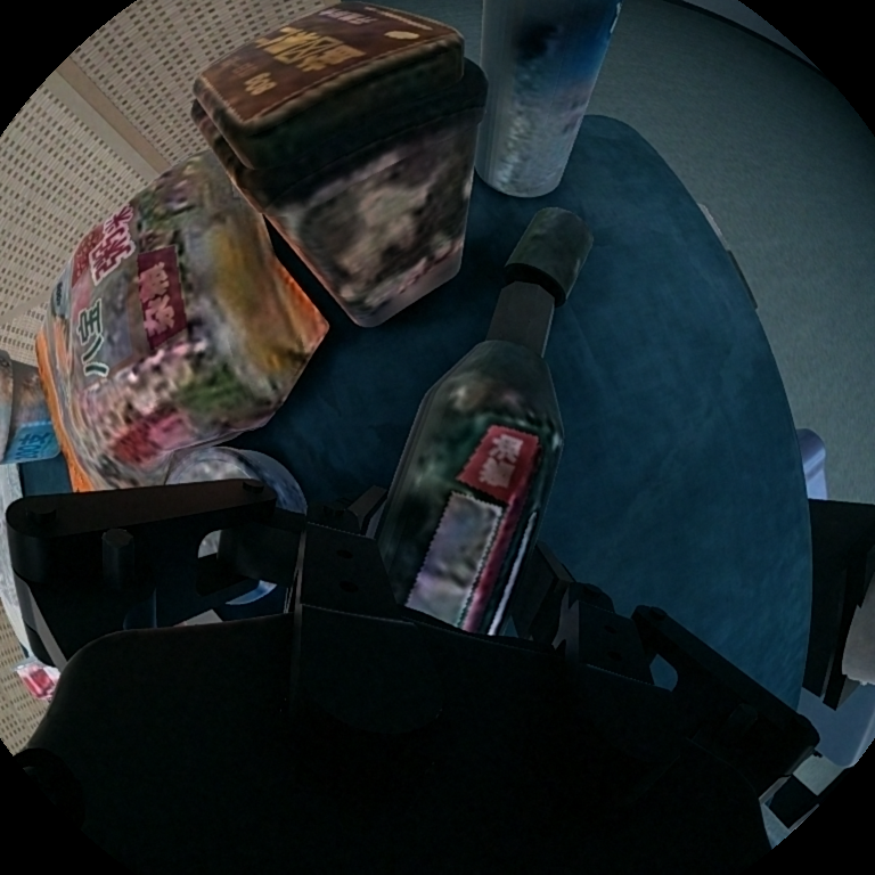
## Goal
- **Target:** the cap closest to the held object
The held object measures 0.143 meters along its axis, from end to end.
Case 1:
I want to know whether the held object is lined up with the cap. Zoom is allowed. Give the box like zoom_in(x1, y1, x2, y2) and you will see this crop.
zoom_in(350, 180, 630, 460)
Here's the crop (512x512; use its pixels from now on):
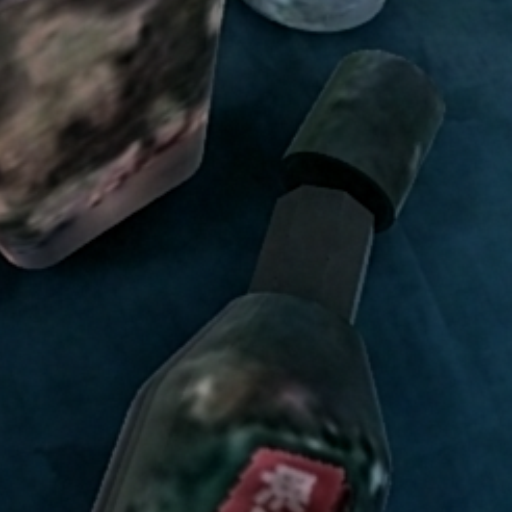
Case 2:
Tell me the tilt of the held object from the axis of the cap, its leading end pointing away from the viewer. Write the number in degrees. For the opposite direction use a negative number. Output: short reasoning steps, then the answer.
If it were straight, the held object would be seen about 63° from end-on
It's seen about 53° from end-on
Its back end leans 63 - 53 = 10° toward the viewer, so its leading end points away from the viewer
Answer: 10
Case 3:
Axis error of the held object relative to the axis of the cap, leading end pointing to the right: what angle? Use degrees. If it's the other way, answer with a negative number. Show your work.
Leading end at (326, 218)
50 mm back along its center line: (264, 429)
If it were straight, that would be at (217, 419)
The difference has a component of 44.8 px to the right
At about 5.22 px/mm, that's 44.8 / 5.22 = 8.6 mm
Its back end leans asin(8.6 / 50) = 10° that way, so its leading end points to the left
Answer: -10
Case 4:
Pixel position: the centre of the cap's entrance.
(336, 194)
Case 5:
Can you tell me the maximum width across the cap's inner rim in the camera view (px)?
111
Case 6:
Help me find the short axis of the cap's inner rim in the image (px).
53
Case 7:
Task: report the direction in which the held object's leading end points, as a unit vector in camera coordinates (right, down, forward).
[0.32, -0.92, 0.21]
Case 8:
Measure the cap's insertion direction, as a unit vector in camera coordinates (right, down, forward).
[0.48, -0.87, 0.03]
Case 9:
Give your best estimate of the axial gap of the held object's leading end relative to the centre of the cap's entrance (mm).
5.1
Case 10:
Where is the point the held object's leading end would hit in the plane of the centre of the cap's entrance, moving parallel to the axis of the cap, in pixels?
(335, 200)
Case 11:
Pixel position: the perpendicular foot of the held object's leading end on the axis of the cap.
(326, 212)
